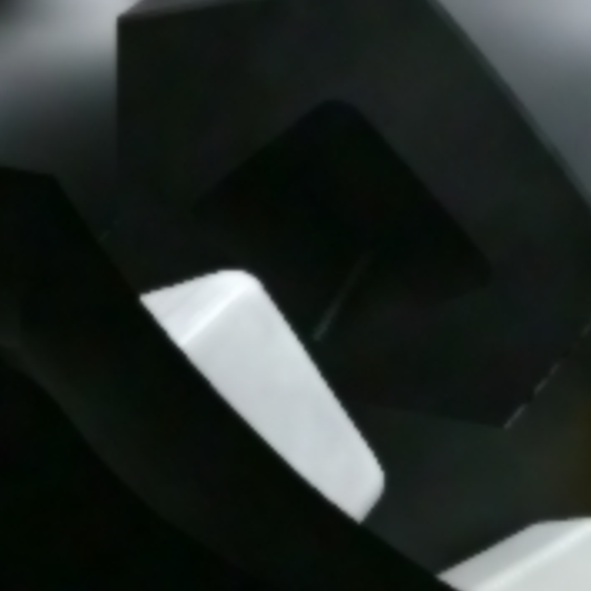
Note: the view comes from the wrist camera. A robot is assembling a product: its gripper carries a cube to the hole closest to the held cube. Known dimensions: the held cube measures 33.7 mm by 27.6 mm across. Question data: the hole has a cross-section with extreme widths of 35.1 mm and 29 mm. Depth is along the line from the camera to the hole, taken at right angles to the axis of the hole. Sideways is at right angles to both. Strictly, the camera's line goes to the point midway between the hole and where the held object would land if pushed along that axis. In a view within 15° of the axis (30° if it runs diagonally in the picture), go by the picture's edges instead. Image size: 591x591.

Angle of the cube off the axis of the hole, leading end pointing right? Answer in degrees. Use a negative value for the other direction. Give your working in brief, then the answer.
Leading end at (233, 383)
10 mm back along its center line: (173, 445)
If it were straight, that would be at (186, 455)
The difference has a component of 15.9 px left
At about 9.74 px/mm, that's 15.9 / 9.74 = 1.6 mm
Its back end leans asin(1.6 / 10) = 9° that way, so its leading end points right
Answer: +9
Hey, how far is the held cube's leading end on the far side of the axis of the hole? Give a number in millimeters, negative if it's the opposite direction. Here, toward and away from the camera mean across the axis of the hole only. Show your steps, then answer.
Leading end at (233, 383), hole at (329, 240)
Gap along the axis ≈ 24.3 mm
Pushed straight in, it lands at (329, 242)
Its miss has a component of 2.2 px farther from the camera
Scale that way ≈ 5.2 px/mm
Offset = 2.2 / 5.2 = 0.4 mm
Answer: +0.4
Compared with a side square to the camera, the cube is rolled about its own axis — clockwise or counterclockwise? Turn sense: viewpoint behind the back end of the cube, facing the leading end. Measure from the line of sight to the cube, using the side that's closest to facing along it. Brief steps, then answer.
Across its leading end, its midline runs from (164, 284) to (297, 472)
Square to the camera, that would run from (147, 298) to (320, 468)
So it's rolled about 21° clockwise
Answer: Clockwise
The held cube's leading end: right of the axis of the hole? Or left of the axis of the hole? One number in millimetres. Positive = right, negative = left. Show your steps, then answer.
Leading end at (233, 383), hole at (329, 240)
Gap along the axis ≈ 24.3 mm
Pushed straight in, it lands at (329, 242)
Its miss has a component of 1.6 px right
Scale that way ≈ 7.91 px/mm
Offset = 1.6 / 7.91 = 0.2 mm
Answer: +0.2
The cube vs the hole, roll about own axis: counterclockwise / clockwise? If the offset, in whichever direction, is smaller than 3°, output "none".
Clockwise
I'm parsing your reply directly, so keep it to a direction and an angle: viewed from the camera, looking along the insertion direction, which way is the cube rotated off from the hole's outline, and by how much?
clockwise 8°
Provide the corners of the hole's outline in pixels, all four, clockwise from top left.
(182, 210), (339, 88), (504, 279), (322, 349)
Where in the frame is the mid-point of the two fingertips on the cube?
(12, 562)
